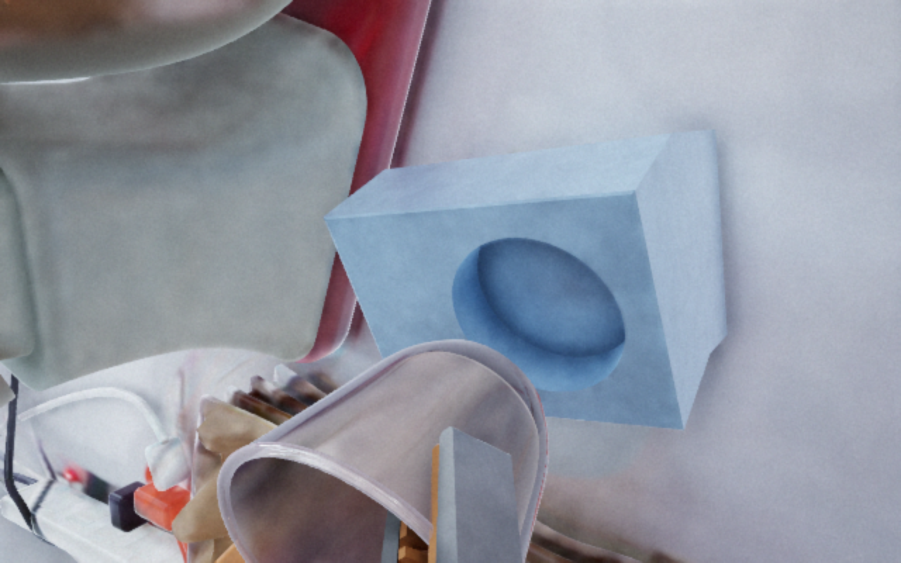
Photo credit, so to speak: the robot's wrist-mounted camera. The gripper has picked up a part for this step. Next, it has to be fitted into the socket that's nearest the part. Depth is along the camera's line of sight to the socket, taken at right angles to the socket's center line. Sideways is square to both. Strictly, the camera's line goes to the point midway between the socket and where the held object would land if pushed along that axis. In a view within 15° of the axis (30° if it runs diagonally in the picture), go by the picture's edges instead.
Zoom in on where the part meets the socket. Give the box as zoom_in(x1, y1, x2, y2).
zoom_in(300, 63, 800, 563)
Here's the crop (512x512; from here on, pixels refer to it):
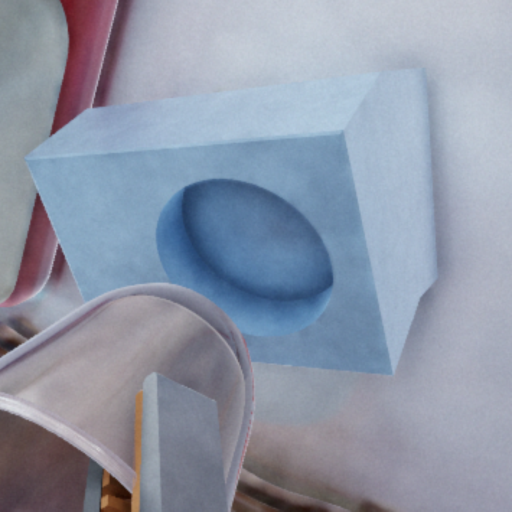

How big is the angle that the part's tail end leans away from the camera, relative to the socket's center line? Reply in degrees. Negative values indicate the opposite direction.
0

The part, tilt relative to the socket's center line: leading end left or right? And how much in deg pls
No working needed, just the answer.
right, 1°

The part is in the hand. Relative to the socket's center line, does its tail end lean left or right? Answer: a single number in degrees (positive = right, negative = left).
-1

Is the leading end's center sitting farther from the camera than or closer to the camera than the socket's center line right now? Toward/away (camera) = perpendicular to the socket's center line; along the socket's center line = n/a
farther

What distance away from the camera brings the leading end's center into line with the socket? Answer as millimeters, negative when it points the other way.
-5.2

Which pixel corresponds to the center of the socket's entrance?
(239, 261)

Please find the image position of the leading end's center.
(183, 342)

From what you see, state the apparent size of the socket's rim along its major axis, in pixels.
190 px

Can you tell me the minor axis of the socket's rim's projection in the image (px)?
140 px

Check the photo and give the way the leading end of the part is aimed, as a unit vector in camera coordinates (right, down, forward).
[0.48, -0.51, 0.72]

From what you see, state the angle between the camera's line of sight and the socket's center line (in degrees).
42°

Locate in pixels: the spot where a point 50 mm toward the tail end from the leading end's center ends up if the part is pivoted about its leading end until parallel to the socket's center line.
(84, 487)

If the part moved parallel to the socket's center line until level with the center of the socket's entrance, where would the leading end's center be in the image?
(231, 271)

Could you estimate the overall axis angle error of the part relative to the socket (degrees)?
1°

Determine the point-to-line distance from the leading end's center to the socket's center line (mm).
5.2 mm
